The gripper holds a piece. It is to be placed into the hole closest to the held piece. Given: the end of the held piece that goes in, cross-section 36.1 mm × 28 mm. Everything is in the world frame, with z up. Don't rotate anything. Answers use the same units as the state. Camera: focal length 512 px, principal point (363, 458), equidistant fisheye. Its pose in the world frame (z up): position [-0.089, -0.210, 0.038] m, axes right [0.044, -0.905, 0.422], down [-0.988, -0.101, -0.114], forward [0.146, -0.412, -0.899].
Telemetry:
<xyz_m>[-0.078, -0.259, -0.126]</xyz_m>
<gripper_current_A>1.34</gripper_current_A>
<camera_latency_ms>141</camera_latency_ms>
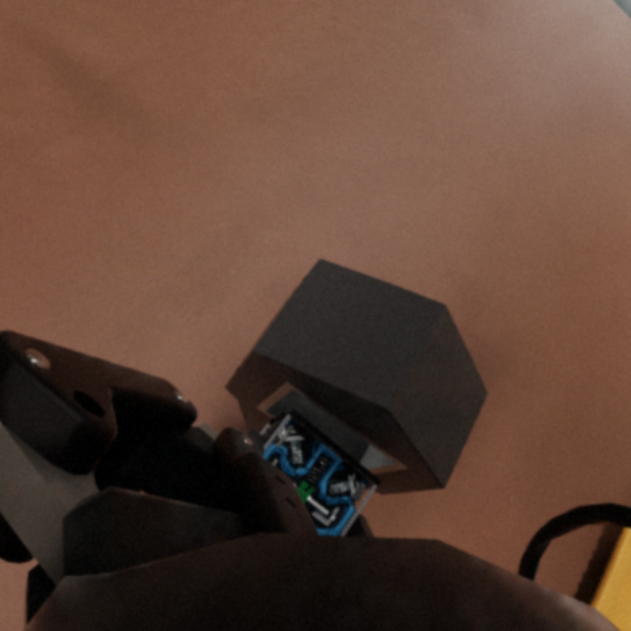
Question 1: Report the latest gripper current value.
1.34 A
